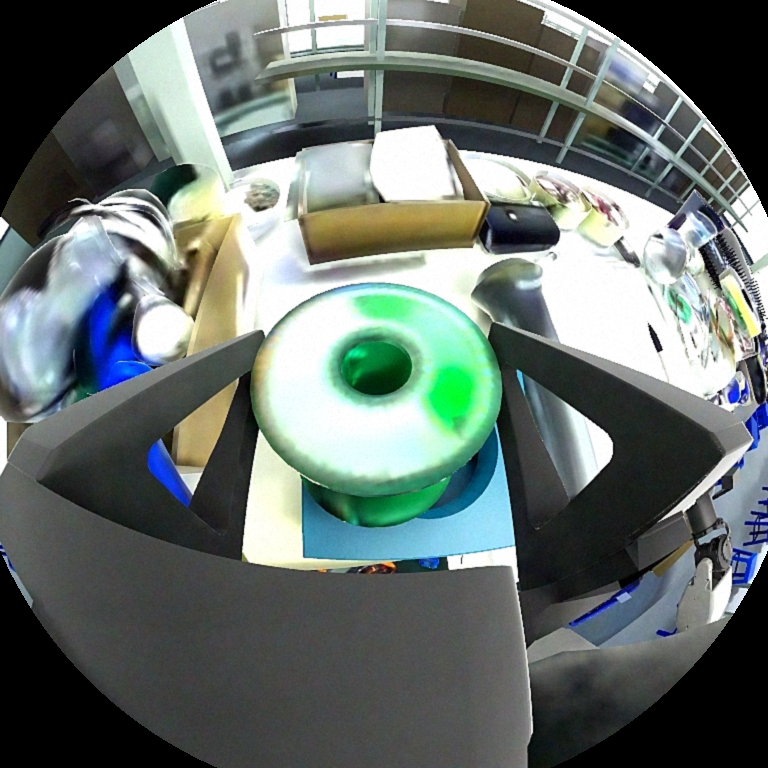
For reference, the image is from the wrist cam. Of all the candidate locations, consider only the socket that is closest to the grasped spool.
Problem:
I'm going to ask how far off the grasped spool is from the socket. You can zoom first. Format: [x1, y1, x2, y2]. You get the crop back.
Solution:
[130, 220, 600, 690]
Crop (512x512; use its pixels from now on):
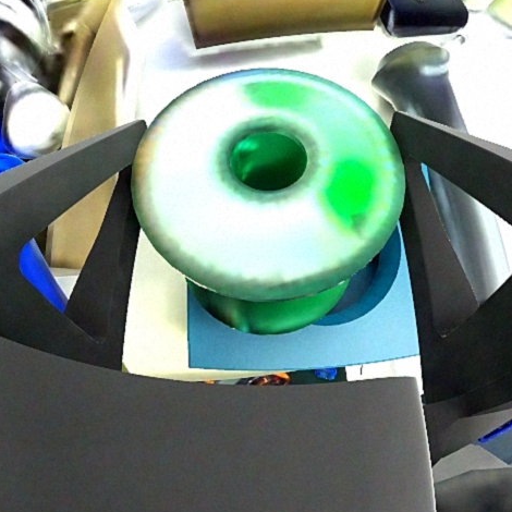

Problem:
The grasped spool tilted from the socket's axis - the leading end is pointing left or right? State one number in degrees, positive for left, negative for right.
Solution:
-1

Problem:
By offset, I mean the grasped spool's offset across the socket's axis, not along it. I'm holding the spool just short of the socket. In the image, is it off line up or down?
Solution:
down

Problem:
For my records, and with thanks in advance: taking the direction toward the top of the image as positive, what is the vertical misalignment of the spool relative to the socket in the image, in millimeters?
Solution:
-0.9 mm

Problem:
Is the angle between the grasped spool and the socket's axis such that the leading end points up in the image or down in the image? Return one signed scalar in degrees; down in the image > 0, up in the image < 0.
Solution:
16

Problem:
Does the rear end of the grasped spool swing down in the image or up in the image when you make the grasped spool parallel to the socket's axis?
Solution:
down

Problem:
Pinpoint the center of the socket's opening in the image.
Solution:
[329, 248]

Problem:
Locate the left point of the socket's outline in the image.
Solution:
[249, 248]

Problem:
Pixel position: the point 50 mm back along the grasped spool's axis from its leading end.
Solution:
[268, 196]

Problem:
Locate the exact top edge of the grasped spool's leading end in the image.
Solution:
[268, 176]

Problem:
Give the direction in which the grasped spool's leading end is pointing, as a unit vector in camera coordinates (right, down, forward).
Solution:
[-0.03, 0.54, 0.84]

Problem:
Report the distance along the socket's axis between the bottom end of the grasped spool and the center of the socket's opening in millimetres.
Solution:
Hard to tell when looking along the axis: roughly 0 to 16 mm. A look from the side would settle it.

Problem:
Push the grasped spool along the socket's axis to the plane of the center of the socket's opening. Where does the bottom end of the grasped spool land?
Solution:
[267, 250]
